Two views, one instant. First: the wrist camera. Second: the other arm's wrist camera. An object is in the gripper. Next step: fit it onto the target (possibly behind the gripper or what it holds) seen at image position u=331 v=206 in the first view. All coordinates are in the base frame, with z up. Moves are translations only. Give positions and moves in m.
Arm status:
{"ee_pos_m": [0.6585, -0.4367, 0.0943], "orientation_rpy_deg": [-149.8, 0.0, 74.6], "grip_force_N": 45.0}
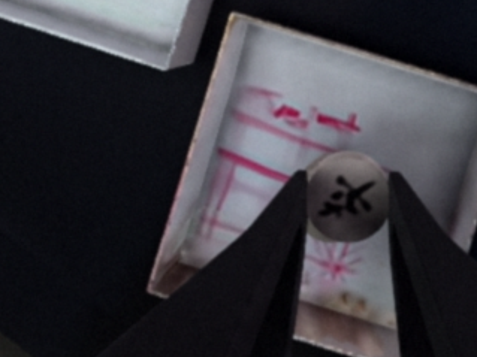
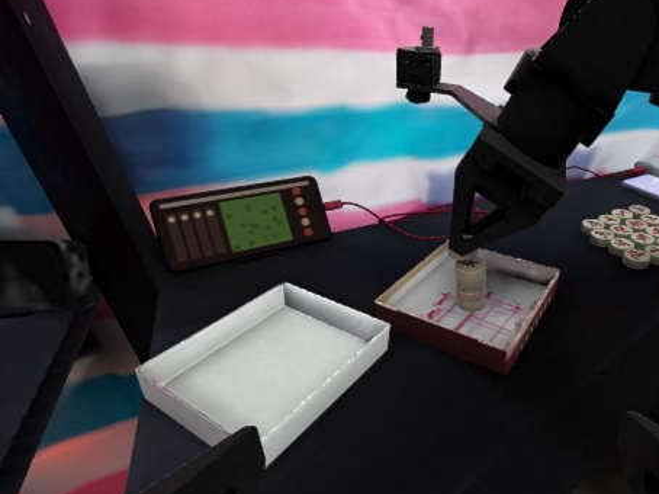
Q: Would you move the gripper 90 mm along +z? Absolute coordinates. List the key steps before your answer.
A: Now at [0.6585, -0.4367, 0.0943]
Move by [0.0000, 0.0000, 0.0900]
x: 0.6585 + 0.0000 = 0.6585
y: -0.4367 + 0.0000 = -0.4367
z: 0.0943 + 0.0900 = 0.1843
So: [0.6585, -0.4367, 0.1843]
